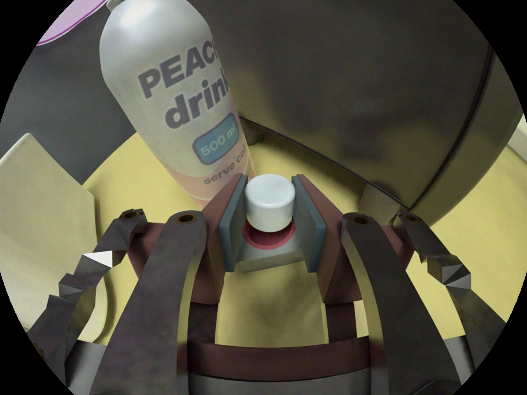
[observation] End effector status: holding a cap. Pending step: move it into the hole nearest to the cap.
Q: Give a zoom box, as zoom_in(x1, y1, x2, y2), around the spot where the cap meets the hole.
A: zoom_in(210, 160, 320, 270)
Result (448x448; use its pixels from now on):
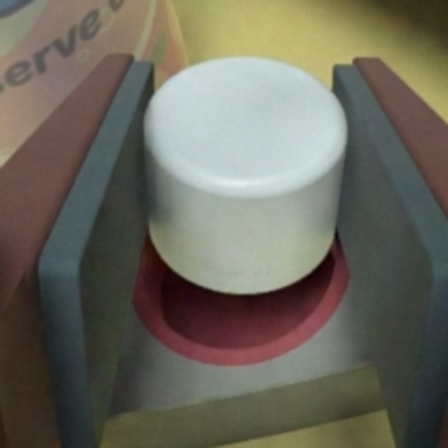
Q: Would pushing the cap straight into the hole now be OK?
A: Not yet. Tilt the cap's top 14° left and 8° closer to the camera, pivoting on its lower end. Move the cap 2.5 mm left. Then push it straight in.
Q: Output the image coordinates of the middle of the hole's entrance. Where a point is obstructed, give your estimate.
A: (237, 256)
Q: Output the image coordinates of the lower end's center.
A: (242, 219)
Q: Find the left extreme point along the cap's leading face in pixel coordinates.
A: (150, 236)
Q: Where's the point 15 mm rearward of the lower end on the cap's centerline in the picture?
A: (245, 142)
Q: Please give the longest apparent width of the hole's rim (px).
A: 196
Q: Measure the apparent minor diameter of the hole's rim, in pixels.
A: 173
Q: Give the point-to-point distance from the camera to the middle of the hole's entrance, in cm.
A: 12.0 cm
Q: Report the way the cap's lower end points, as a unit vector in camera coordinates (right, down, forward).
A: [0.00, 0.72, 0.70]
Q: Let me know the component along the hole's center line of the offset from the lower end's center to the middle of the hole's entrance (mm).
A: 11.6
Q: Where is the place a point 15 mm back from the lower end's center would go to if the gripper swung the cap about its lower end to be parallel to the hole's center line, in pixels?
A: (222, 161)
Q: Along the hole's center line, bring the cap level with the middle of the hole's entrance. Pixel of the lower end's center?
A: (254, 255)
